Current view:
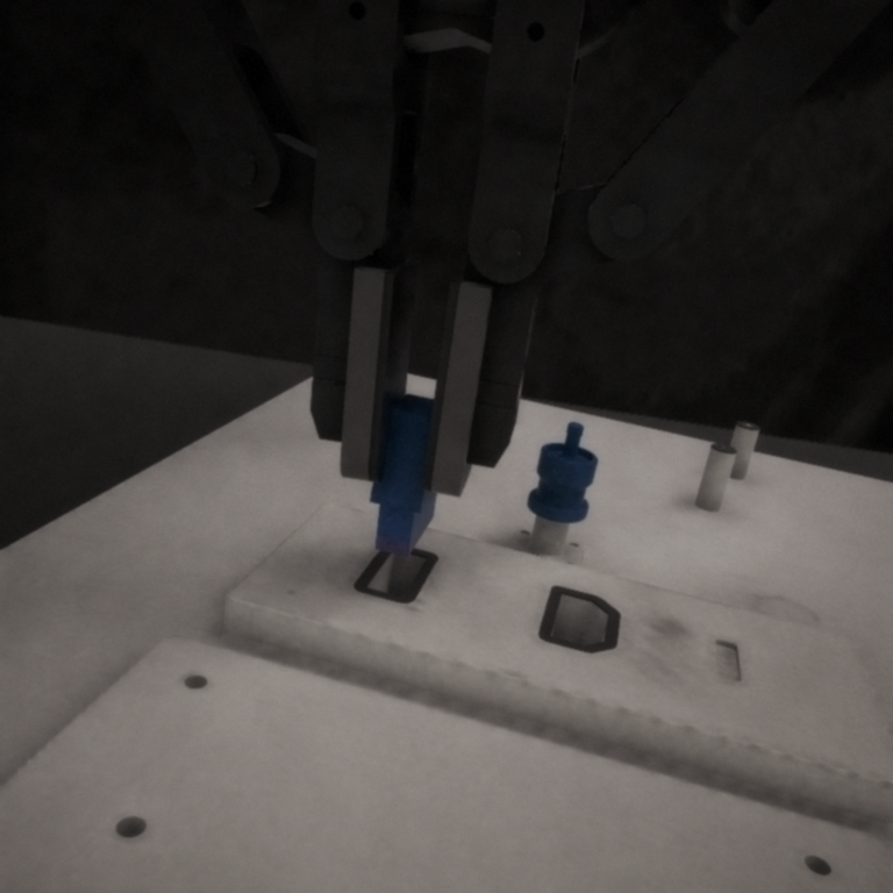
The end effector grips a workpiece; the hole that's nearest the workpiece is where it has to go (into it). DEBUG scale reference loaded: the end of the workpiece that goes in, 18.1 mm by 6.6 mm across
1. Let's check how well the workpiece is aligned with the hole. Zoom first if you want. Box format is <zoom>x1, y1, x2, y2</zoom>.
<zoom>260, 340, 530, 610</zoom>
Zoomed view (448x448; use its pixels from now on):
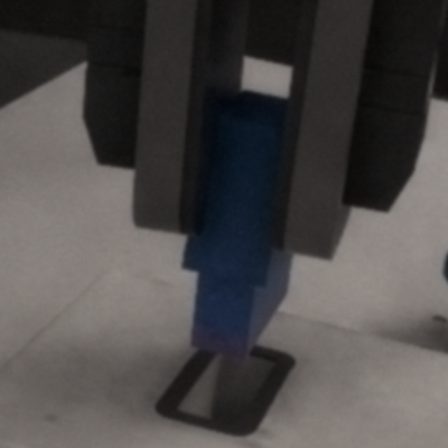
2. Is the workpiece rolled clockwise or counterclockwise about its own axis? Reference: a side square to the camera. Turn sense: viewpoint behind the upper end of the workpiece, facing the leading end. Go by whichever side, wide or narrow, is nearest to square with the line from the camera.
Clockwise
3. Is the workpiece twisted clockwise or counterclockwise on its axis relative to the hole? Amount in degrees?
1° clockwise
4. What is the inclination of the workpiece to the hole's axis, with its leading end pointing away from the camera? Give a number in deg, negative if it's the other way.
4
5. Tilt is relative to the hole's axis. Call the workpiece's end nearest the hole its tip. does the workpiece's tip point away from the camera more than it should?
yes
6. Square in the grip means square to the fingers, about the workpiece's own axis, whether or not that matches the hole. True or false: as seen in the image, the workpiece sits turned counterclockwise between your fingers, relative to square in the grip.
False
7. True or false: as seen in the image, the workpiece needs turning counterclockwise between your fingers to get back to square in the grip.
True
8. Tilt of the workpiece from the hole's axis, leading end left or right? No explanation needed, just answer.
Right
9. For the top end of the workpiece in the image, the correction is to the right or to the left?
right
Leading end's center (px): (240, 319)
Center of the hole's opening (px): (228, 383)
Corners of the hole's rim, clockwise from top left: (221, 344), (279, 359), (236, 426), (173, 409)
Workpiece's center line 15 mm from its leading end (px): (255, 204)
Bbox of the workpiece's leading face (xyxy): [189, 282, 287, 360]
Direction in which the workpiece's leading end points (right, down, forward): [-0.13, 0.91, 0.38]
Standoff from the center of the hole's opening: 8.4 mm
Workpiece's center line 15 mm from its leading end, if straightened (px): (260, 202)
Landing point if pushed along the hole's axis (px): (229, 383)
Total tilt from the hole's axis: 4°
